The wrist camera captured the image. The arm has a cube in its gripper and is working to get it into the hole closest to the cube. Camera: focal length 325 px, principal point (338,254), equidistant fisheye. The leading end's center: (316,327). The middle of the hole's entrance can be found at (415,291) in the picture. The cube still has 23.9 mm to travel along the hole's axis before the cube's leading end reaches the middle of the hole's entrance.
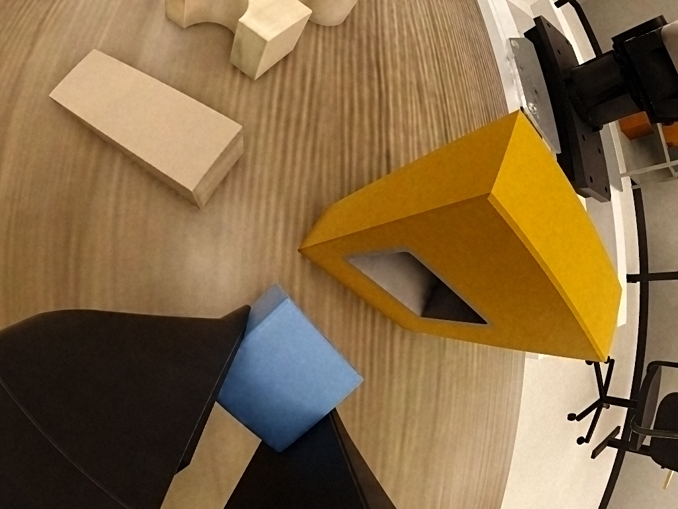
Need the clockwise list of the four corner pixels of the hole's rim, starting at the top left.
(345,259), (407,250), (490,325), (419,316)
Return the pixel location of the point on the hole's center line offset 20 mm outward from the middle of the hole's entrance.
(382,350)
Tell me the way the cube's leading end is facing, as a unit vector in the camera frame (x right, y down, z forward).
[0.74, -0.65, 0.19]
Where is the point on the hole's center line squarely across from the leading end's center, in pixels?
(375,362)
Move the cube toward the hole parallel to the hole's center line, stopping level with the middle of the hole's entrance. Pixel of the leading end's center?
(360,257)
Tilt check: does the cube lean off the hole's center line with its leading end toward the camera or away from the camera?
toward
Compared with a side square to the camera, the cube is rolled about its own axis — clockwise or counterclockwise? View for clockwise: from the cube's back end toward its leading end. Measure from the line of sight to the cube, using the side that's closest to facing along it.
clockwise
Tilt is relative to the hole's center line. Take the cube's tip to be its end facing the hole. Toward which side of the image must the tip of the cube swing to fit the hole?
Left
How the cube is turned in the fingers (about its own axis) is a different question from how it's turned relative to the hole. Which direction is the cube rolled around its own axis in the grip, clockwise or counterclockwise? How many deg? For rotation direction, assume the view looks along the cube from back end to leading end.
1.0° clockwise
